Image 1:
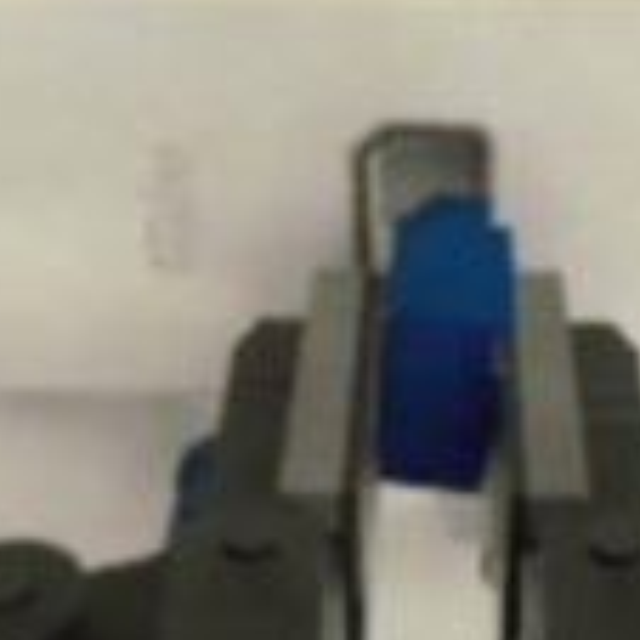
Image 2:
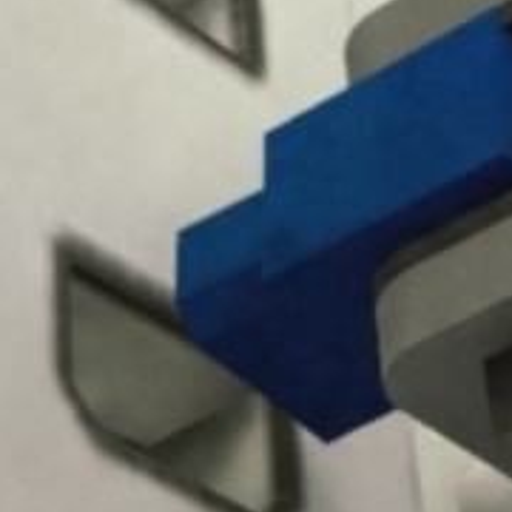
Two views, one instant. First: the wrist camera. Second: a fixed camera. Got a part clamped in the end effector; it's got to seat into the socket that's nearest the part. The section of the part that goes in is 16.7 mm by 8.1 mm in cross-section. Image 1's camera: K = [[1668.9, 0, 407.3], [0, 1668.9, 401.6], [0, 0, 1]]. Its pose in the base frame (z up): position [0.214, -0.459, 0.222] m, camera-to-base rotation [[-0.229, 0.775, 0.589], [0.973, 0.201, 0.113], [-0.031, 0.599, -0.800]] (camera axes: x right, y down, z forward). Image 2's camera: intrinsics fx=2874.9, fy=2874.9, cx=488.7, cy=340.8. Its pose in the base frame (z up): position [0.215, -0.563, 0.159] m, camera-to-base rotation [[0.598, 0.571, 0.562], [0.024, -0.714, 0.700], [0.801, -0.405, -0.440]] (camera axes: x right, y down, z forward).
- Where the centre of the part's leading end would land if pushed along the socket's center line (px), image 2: (203, 378)

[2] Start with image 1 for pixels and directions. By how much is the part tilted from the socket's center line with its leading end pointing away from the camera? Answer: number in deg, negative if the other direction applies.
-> -0.6
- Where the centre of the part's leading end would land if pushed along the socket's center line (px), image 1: (443, 236)
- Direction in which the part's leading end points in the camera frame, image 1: [0.04, -0.61, 0.79]
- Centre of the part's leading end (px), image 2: (262, 347)
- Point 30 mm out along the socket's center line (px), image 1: (413, 380)
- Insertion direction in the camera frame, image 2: [-0.80, 0.40, 0.44]
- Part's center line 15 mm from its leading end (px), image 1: (439, 339)
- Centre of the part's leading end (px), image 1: (442, 260)
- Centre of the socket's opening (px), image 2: (183, 397)

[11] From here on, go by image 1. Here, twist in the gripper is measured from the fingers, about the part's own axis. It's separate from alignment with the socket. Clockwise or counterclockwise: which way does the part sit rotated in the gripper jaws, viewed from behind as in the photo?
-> Clockwise
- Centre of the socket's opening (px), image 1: (421, 219)
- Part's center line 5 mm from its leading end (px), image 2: (324, 315)

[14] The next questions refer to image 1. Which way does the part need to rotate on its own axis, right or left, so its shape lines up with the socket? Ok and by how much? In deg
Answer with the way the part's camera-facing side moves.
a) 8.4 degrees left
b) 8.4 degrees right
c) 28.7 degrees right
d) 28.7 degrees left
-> a

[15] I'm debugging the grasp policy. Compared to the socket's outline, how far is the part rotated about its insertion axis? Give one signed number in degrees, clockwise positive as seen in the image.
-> 8.4°
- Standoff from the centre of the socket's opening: 5 mm

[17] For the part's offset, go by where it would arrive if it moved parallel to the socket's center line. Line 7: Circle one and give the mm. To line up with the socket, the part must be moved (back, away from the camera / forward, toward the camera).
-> Forward, toward the camera, 2 mm

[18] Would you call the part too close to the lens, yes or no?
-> No

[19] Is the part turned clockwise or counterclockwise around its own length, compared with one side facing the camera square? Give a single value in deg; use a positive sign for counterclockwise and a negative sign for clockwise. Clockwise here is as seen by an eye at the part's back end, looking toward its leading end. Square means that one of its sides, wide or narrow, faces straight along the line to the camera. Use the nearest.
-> -6.4

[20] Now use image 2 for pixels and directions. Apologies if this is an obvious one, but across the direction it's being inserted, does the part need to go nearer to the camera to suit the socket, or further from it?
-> nearer

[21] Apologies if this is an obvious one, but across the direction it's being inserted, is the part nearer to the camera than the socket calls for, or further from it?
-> further
